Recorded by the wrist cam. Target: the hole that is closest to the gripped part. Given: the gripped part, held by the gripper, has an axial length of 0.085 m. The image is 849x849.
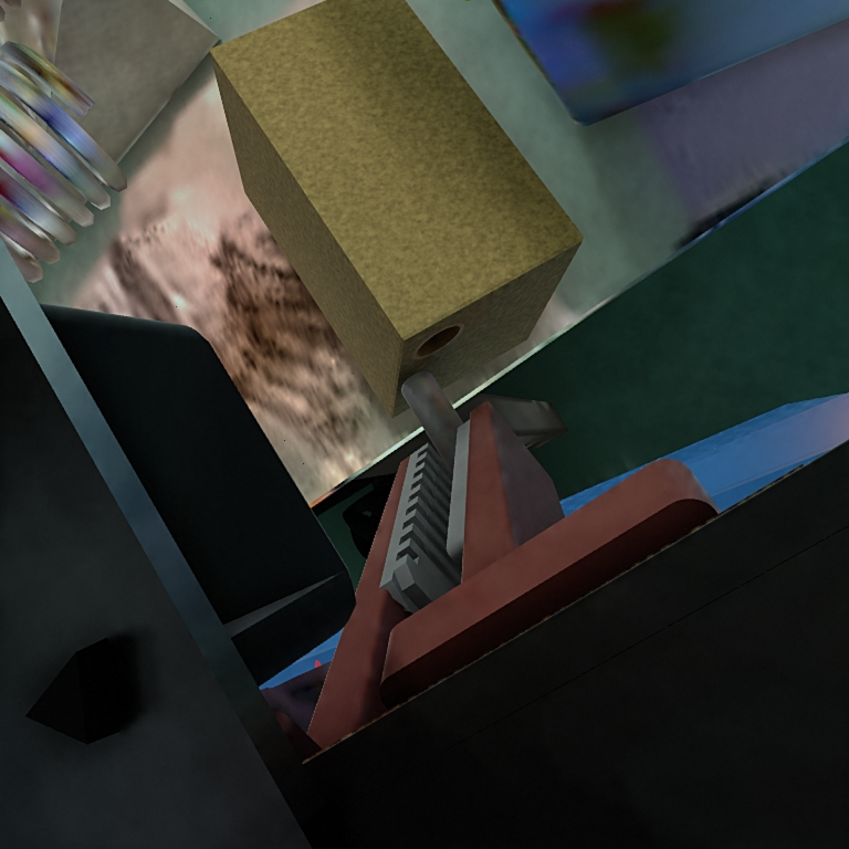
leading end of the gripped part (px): [412, 377]
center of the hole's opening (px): [438, 341]
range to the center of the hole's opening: 12.5 cm
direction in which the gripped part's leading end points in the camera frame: [-0.55, -0.81, 0.19]
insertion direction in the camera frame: [-0.54, -0.82, 0.19]

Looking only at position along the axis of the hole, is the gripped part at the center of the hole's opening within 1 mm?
yes
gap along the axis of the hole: 0.07 cm
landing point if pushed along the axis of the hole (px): [409, 373]

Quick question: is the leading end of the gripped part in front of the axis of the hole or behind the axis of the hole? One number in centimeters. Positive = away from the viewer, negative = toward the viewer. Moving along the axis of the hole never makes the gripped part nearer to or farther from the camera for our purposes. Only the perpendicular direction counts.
0.71
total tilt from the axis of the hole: 1°
